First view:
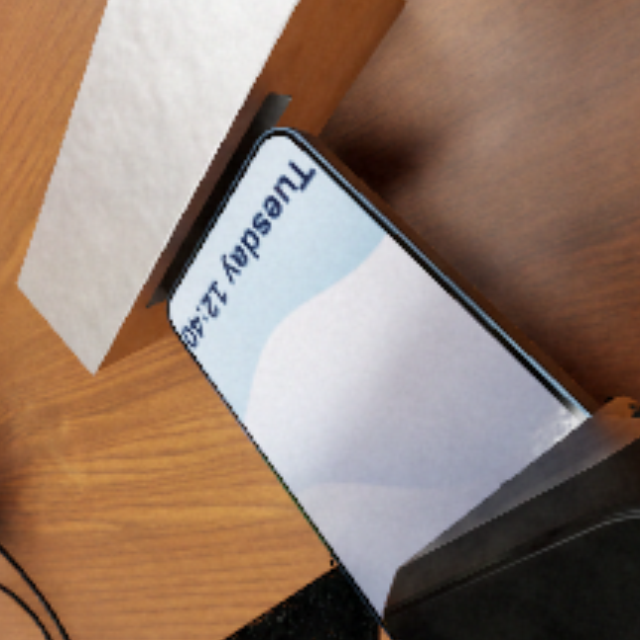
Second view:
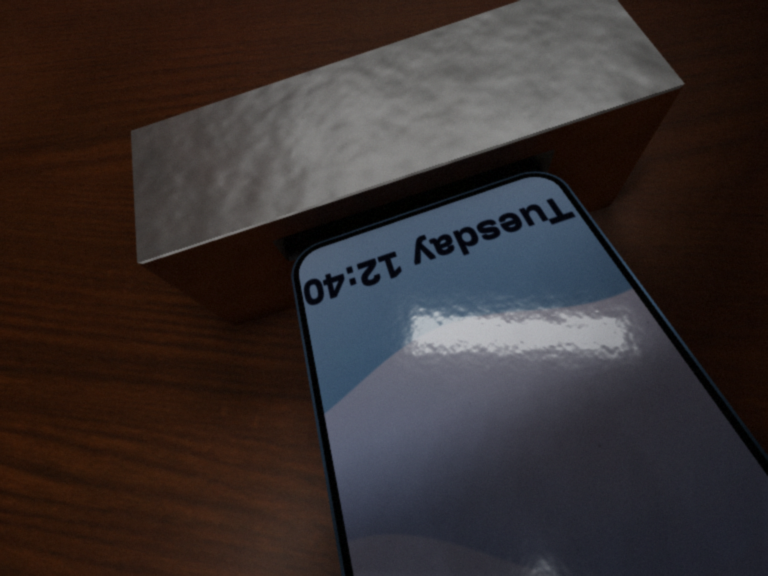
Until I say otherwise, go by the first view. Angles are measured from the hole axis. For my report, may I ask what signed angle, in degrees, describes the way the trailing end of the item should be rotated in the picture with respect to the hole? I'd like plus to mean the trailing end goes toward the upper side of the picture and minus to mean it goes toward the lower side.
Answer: +5°
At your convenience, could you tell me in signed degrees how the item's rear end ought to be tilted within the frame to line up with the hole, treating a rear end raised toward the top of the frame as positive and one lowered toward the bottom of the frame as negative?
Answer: +5°
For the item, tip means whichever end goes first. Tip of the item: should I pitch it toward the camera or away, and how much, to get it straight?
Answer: Toward, 9°
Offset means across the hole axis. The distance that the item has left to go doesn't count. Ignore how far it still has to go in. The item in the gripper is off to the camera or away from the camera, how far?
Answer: To the camera, 2 mm.
